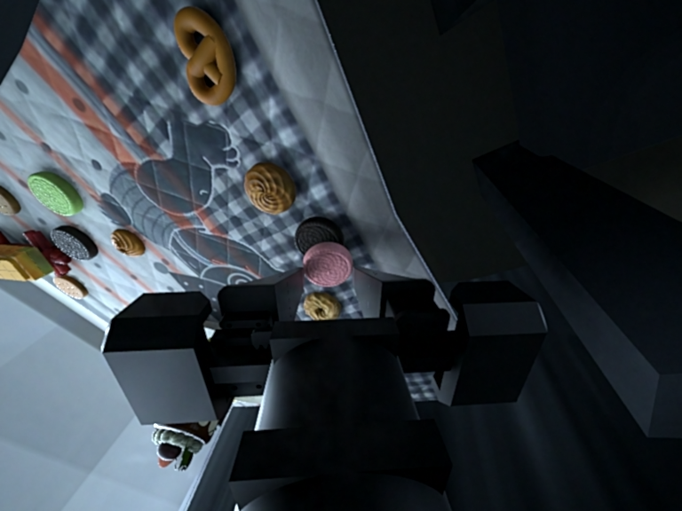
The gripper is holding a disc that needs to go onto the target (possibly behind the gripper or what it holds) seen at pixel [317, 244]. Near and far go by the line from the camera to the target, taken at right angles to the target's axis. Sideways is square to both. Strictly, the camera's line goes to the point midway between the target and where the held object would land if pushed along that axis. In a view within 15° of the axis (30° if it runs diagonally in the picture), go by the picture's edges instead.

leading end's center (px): x=328, y=261
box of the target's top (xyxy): [293, 222, 341, 263]
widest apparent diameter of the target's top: 49 px
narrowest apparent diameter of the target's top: 39 px
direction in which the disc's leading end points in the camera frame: [-0.06, -0.60, 0.80]
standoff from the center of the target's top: 8 mm
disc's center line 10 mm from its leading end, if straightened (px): x=325, y=269
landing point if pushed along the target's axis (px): x=330, y=256
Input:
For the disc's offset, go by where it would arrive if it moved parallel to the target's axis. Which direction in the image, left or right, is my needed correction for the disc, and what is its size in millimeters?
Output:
Left, 13 mm
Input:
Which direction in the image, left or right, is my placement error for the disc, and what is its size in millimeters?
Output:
Right, 13 mm
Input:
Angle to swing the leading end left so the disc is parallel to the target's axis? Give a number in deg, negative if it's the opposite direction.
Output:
-14
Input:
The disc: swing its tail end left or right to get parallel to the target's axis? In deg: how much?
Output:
14 deg left
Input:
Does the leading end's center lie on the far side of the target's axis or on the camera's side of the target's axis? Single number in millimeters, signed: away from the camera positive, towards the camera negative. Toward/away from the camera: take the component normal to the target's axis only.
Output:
6
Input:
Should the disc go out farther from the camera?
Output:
No
